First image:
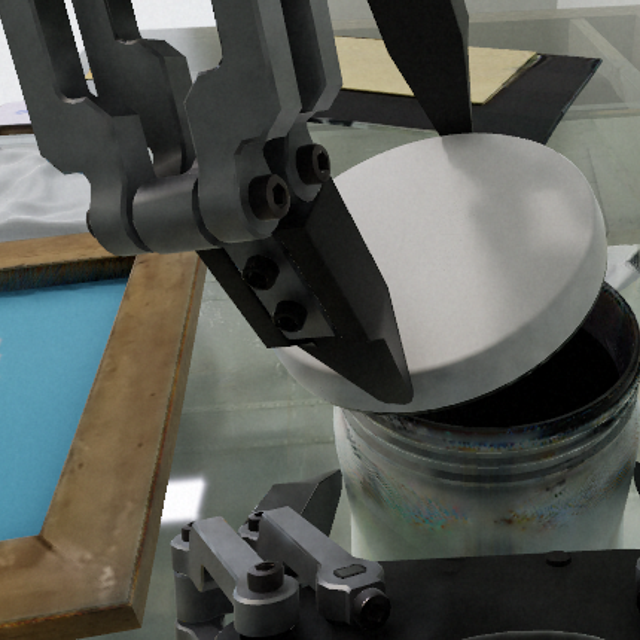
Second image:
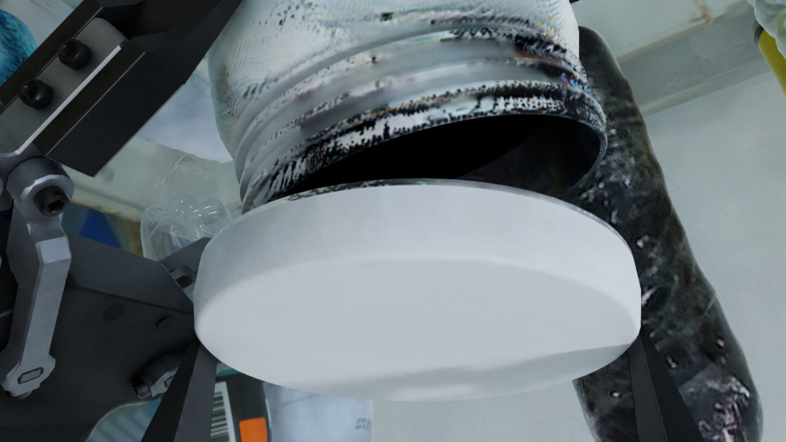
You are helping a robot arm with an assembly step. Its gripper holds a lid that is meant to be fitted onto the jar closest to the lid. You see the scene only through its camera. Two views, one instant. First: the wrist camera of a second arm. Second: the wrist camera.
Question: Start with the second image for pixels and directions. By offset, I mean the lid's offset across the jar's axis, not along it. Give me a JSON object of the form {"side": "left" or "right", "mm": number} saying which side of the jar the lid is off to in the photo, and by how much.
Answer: {"side": "left", "mm": 9}
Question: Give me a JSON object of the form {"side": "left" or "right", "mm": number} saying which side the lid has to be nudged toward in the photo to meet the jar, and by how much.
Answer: {"side": "right", "mm": 9}
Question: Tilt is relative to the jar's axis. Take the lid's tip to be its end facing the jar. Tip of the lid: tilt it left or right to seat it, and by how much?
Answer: Left by 13°
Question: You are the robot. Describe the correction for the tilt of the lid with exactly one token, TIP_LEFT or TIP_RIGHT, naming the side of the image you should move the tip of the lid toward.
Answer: TIP_LEFT
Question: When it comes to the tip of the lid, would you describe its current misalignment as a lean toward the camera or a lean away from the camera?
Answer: Away
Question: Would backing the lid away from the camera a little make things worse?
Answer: No
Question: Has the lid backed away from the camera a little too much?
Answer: No
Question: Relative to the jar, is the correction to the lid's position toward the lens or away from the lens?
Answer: Away from the lens
